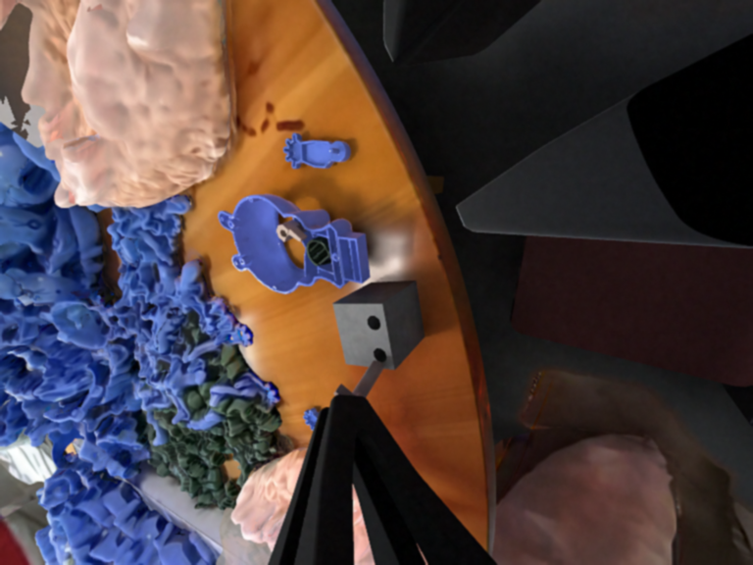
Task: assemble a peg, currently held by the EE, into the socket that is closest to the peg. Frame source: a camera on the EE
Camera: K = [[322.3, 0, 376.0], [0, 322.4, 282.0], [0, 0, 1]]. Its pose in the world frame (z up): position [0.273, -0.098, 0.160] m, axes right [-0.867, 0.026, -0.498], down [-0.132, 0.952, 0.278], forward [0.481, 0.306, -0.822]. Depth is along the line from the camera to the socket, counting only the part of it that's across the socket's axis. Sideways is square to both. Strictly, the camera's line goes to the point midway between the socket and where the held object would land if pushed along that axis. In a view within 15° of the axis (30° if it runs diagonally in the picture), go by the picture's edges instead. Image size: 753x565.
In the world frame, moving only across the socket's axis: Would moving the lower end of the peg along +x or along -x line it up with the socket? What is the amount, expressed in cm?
+x, 0.04 cm

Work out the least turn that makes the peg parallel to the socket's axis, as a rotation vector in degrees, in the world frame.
[5, 7, 0]

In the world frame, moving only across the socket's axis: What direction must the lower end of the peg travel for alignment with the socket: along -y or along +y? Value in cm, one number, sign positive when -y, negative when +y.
+0.40

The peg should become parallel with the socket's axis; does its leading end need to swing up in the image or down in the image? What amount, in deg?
down, 9°

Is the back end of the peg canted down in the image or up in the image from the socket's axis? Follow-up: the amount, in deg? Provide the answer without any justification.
down, 9°

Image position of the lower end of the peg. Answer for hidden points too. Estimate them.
(377, 365)

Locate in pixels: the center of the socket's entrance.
(380, 355)

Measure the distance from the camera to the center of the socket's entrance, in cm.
16.2 cm

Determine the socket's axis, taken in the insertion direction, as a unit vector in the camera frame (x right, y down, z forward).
[0.50, -0.28, 0.82]

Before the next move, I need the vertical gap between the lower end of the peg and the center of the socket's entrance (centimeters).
0.34 cm

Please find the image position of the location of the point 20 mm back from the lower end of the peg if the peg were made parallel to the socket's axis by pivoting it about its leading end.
(354, 388)

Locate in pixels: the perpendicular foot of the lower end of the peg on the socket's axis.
(376, 358)

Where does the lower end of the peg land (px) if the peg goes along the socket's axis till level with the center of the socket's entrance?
(380, 362)
